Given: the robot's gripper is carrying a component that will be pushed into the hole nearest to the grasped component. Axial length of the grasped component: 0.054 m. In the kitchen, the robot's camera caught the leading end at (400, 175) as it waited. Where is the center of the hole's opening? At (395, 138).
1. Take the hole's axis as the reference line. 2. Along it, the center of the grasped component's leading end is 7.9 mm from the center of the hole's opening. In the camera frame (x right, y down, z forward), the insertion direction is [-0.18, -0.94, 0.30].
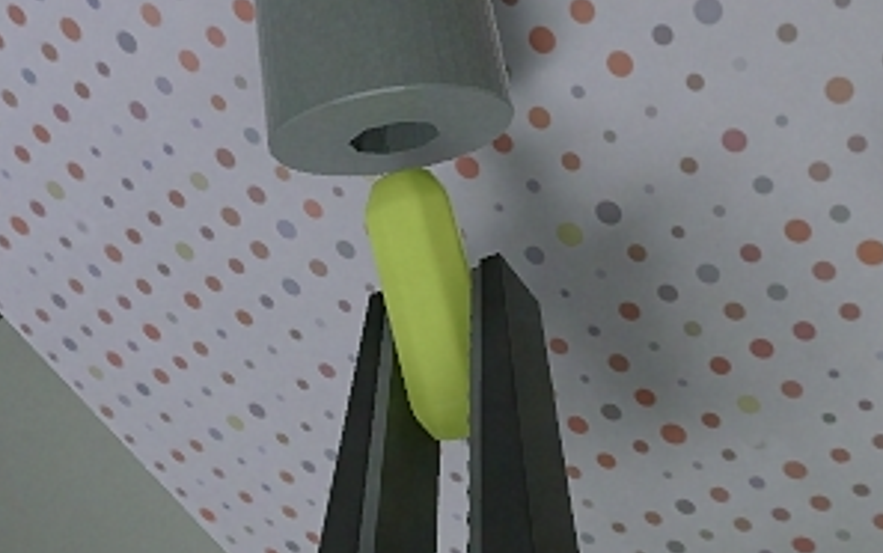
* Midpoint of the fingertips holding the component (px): (455, 311)
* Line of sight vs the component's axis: 77°
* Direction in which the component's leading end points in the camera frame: [-0.27, -0.93, 0.24]
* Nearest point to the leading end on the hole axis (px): (400, 173)
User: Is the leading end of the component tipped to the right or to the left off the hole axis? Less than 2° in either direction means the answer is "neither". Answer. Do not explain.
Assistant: Left
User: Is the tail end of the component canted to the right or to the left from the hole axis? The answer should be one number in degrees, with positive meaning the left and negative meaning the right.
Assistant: -6
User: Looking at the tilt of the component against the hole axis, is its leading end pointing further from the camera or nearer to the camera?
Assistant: Nearer
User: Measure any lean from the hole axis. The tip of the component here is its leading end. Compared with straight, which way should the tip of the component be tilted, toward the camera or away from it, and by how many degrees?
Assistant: Away from the camera, 3°
